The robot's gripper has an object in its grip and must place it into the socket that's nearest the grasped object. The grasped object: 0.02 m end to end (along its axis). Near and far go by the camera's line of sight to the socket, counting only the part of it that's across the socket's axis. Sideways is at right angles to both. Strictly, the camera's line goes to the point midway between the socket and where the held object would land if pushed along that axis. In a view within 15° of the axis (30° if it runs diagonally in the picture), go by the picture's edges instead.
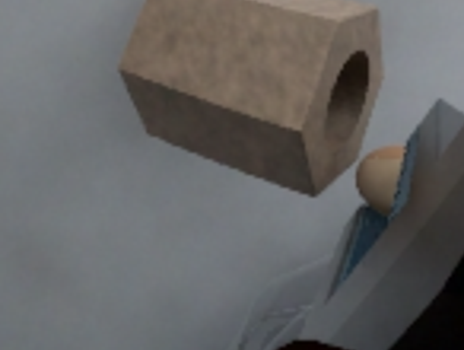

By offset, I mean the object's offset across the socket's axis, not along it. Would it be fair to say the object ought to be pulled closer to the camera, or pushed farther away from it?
pulled
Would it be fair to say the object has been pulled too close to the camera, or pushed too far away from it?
pushed
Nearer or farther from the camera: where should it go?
nearer
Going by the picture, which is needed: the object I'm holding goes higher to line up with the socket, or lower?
higher
